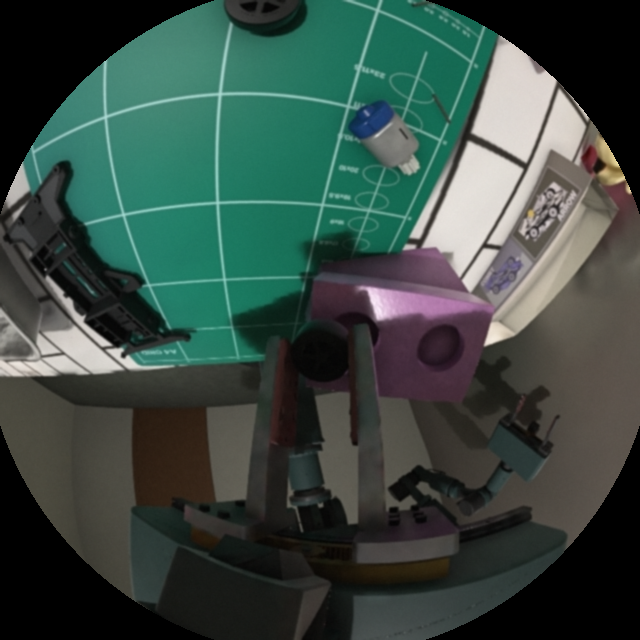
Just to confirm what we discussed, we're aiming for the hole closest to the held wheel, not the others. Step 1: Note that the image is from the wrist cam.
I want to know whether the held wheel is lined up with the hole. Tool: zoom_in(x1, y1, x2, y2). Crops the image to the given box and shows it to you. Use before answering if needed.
zoom_in(230, 250, 400, 420)
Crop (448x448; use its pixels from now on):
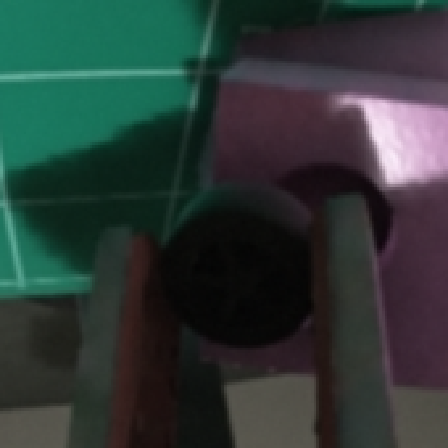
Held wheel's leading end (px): (249, 249)
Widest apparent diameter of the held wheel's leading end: 152 px
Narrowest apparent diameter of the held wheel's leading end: 132 px
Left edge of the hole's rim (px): (251, 219)
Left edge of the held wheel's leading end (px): (176, 233)
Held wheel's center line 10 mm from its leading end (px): (239, 281)
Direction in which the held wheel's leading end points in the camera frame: [0.18, -0.37, 0.91]
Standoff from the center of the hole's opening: 14.6 mm
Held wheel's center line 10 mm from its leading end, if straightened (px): (240, 277)
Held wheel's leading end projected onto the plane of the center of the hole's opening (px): (261, 216)
